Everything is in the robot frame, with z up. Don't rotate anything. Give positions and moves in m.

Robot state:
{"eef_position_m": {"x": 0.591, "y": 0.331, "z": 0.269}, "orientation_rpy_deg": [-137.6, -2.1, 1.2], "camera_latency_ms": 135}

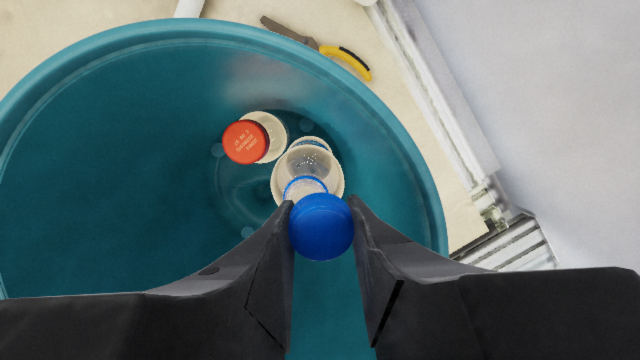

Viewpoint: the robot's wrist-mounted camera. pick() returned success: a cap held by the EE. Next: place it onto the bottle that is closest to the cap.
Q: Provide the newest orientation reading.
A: [-137.6, -2.1, 1.2]
